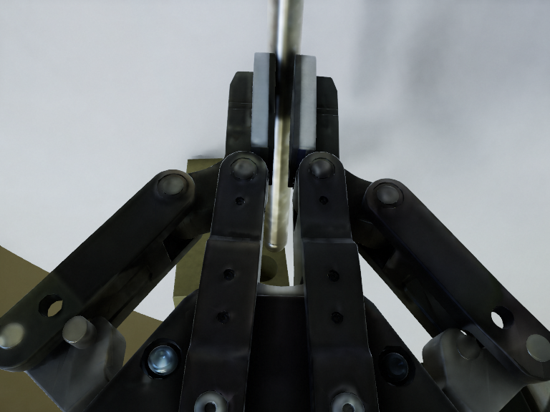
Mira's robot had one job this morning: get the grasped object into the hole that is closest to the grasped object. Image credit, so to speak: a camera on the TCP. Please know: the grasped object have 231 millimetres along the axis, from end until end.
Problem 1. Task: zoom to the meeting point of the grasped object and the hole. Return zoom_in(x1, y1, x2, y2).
zoom_in(180, 180, 330, 330)
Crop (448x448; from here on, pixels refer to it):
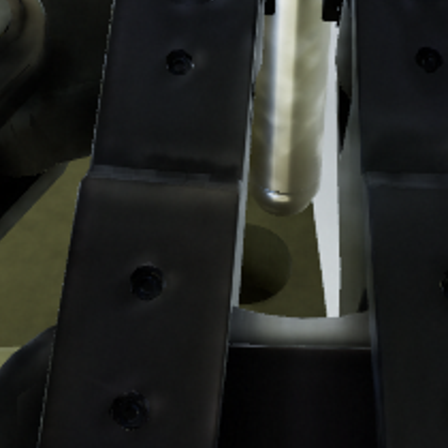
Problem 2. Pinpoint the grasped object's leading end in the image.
(281, 200)
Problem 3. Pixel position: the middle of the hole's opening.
(240, 262)
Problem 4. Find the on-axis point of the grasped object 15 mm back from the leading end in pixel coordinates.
(286, 125)
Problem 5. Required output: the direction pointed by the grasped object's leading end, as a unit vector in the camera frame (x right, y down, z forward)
[-0.04, 0.75, 0.67]
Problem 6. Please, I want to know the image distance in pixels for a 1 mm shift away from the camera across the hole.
5.2
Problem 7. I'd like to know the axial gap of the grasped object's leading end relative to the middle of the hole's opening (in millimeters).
10
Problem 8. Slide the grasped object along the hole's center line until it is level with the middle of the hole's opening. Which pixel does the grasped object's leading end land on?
(280, 248)
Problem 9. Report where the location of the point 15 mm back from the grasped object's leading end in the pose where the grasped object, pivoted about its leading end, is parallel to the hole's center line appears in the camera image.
(284, 125)
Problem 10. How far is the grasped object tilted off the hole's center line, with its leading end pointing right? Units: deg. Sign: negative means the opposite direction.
-1
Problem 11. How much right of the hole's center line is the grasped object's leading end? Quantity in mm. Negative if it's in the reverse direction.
6
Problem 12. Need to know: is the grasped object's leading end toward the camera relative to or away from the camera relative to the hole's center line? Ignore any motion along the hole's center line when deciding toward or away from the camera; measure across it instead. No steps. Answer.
away
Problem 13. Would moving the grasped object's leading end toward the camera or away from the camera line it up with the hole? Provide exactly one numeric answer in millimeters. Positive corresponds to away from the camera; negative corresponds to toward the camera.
-3
